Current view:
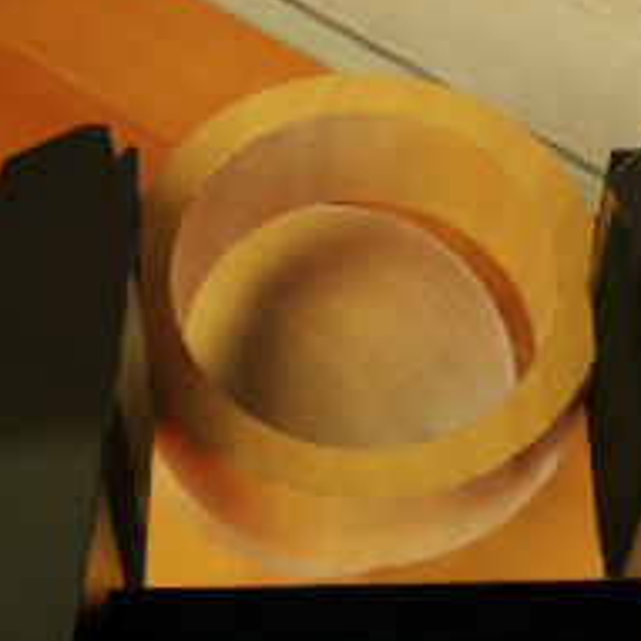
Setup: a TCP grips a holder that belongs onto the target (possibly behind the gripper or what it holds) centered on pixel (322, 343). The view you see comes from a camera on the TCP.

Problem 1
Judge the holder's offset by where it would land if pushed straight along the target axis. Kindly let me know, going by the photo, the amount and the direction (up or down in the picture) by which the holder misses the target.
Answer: Down, 4.6 mm
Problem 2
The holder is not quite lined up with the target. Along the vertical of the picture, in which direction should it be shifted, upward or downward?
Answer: Upward
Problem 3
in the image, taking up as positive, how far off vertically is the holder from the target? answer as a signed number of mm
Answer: -4.6 mm
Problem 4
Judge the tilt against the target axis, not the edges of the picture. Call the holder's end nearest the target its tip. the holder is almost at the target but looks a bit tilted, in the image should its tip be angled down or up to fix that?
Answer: its tip should be angled up.
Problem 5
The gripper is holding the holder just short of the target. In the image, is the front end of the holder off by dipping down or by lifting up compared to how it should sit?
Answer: down
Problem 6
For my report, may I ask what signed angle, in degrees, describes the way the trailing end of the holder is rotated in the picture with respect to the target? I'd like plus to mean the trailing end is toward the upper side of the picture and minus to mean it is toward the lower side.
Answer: +13°
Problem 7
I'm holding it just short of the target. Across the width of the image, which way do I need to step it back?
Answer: To the left.
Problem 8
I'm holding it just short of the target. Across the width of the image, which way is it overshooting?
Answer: To the right.
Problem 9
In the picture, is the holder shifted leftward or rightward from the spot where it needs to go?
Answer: It's shifted rightward.
